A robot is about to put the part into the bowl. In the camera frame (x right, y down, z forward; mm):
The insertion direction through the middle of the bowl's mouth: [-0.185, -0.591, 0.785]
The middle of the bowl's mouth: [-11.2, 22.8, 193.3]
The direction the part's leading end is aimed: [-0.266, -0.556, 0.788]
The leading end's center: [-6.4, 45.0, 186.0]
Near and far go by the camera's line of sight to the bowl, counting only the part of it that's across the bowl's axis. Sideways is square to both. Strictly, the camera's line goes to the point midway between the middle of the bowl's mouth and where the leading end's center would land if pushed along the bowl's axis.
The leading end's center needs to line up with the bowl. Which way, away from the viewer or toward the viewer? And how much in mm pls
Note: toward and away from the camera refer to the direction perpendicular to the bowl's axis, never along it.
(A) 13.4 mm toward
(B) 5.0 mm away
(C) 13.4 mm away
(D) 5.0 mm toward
A

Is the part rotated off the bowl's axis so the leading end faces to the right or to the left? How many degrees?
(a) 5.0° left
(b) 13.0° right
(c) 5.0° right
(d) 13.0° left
a

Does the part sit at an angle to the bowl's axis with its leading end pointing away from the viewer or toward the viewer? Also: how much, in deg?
1.2° away
